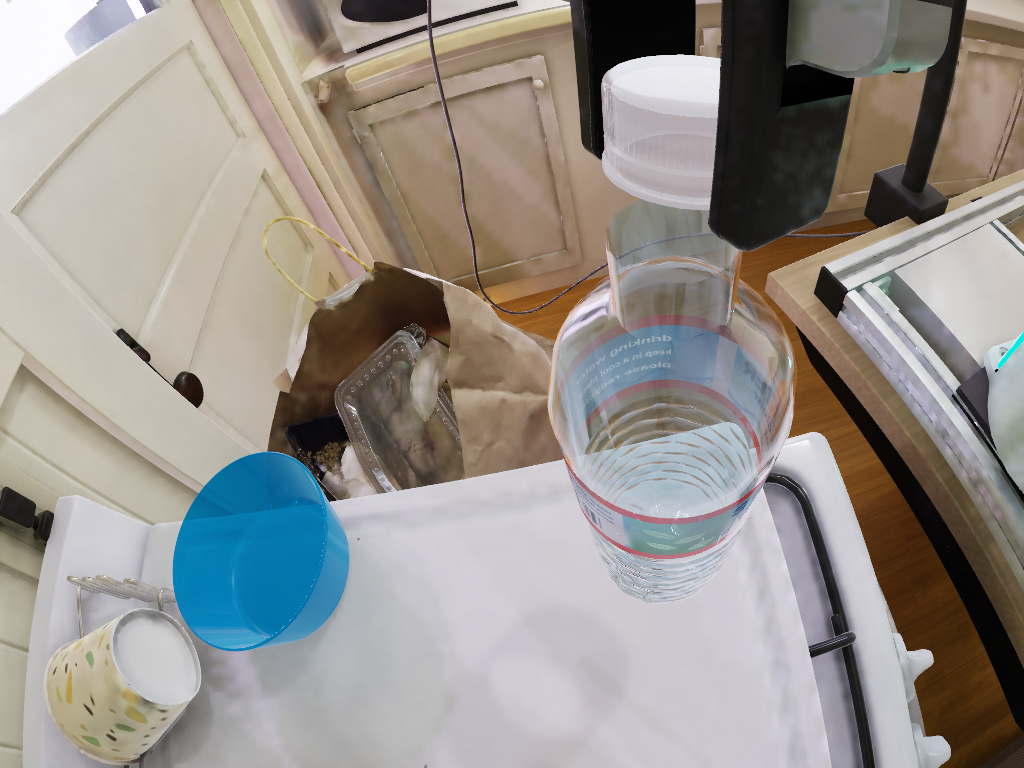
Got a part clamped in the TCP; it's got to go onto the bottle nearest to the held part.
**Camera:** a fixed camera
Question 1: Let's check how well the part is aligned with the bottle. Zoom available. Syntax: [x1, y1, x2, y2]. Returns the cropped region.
[490, 90, 840, 440]
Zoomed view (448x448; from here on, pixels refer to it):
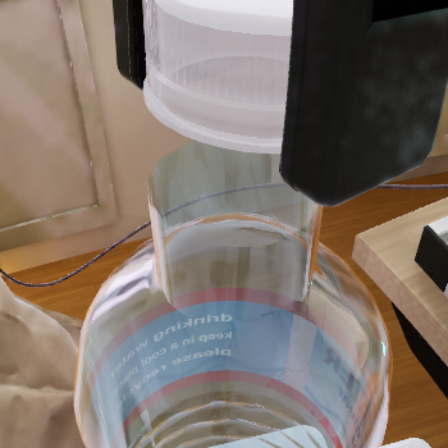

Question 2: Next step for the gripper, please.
Tilt the part's tail end 3° to the left and 5° nearer to the camera, pivoting on its leading end. Move the part 3.0 mm to the left and 1.8 mm nearer to the camera. Then push it straight on.
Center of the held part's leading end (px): [256, 94]
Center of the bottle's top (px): [235, 184]
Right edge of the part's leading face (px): [367, 104]
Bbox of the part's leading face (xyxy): [143, 49, 368, 154]
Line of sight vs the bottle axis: 50°
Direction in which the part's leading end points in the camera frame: [0.16, 0.61, 0.77]
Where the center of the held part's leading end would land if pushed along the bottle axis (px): [256, 176]
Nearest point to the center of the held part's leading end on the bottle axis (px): [232, 101]
